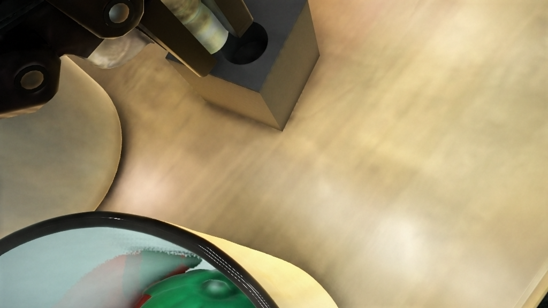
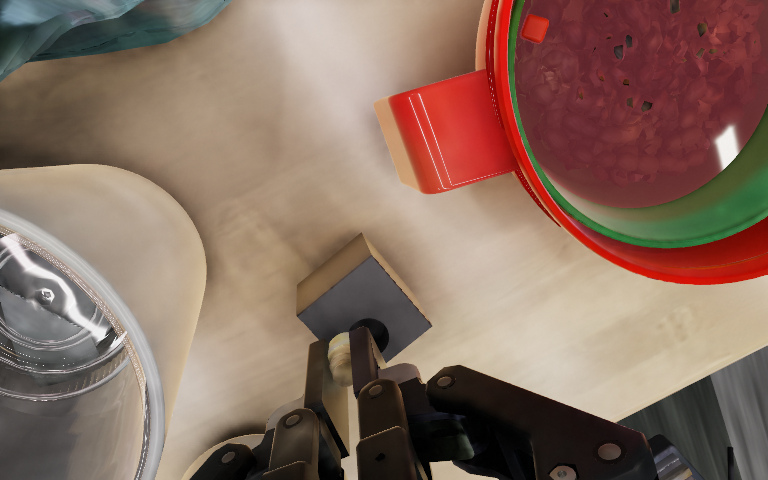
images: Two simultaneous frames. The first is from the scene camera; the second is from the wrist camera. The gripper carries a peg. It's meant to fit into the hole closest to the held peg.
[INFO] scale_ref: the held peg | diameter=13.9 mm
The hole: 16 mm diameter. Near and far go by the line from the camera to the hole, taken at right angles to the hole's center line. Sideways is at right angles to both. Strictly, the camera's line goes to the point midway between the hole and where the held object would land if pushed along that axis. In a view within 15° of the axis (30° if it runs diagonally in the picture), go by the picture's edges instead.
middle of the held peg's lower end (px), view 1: (209, 36)
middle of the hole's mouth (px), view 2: (367, 338)
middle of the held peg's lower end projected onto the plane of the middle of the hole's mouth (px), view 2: (345, 337)
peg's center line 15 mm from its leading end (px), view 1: (183, 8)
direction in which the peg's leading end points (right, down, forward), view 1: [0.32, 0.25, 0.92]
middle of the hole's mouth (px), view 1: (244, 42)
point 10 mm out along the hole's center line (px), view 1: (234, 24)
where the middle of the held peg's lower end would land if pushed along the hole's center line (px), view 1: (220, 53)
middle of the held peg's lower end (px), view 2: (347, 349)
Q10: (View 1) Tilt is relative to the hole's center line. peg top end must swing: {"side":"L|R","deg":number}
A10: {"side":"R","deg":6}
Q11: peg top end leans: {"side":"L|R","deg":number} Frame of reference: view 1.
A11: {"side":"L","deg":6}
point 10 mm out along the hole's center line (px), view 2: (371, 349)
